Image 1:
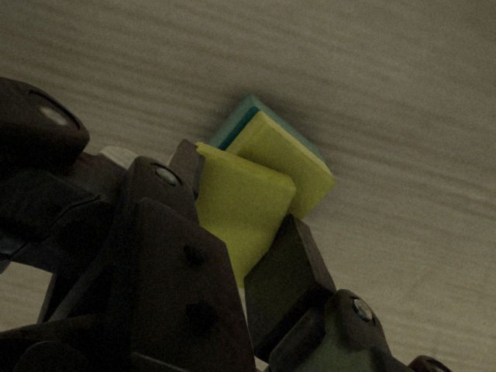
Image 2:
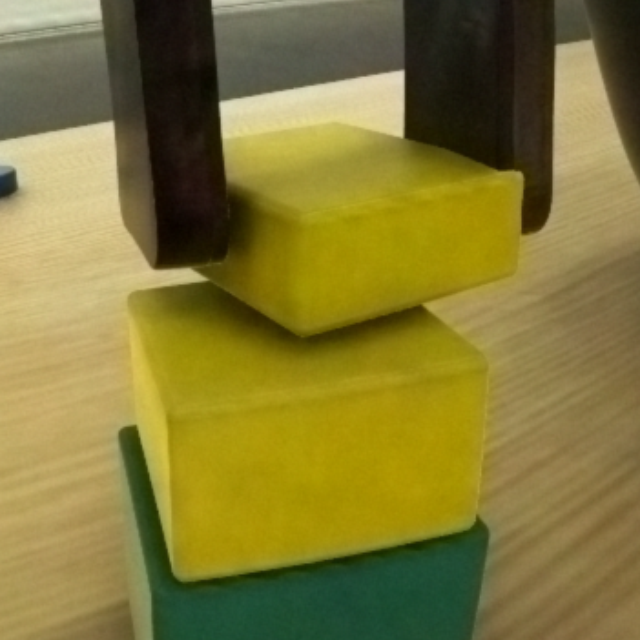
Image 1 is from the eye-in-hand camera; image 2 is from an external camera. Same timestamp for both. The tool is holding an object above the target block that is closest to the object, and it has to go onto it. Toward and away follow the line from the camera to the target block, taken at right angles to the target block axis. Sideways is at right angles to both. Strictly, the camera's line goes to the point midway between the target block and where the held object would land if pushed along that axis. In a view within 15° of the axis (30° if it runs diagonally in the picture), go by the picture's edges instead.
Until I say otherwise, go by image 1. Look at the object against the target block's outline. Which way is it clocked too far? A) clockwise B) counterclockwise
B
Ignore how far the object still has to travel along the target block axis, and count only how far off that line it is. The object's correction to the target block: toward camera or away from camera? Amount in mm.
Toward camera, 1.7 mm.
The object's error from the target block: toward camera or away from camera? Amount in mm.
Away from camera, 1.7 mm.
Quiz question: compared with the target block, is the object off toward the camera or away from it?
Away from it
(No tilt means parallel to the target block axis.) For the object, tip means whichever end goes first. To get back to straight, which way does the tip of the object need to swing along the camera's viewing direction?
Toward the camera
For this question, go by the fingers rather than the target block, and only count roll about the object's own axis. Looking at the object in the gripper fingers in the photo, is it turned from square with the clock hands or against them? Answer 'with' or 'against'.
against
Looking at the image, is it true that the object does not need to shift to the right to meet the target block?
No
